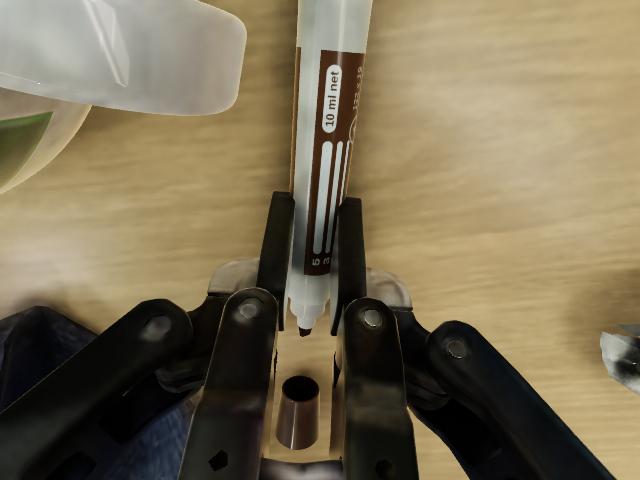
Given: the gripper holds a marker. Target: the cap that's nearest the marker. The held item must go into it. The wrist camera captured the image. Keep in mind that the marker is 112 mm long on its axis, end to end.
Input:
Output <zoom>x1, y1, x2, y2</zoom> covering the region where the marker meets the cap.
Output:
<zoom>190, 240, 380, 430</zoom>
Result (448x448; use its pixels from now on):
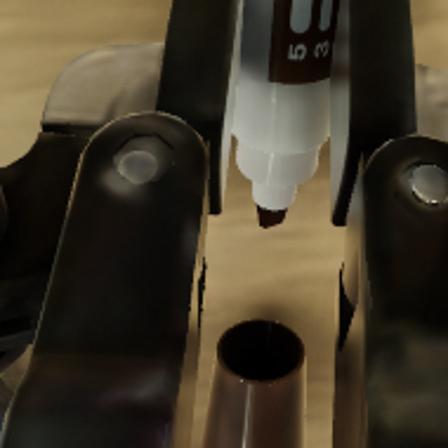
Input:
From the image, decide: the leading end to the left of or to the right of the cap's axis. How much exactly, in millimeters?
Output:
0 mm
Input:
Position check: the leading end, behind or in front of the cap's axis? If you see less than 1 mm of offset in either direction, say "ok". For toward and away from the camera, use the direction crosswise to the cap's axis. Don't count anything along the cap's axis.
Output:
ok
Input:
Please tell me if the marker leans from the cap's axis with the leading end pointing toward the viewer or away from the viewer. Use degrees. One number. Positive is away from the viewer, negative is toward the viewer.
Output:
6
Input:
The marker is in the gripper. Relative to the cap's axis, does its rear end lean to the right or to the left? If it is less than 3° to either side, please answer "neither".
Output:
neither
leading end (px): (272, 227)
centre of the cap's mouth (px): (260, 349)
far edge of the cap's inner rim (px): (263, 320)
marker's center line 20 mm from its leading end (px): (282, 124)
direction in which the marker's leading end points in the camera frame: [-0.09, 0.88, 0.46]
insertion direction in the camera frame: [-0.08, 0.93, 0.37]
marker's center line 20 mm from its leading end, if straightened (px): (282, 117)
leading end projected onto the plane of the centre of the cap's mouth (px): (262, 351)
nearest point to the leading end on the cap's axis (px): (271, 225)
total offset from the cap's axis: 1 mm
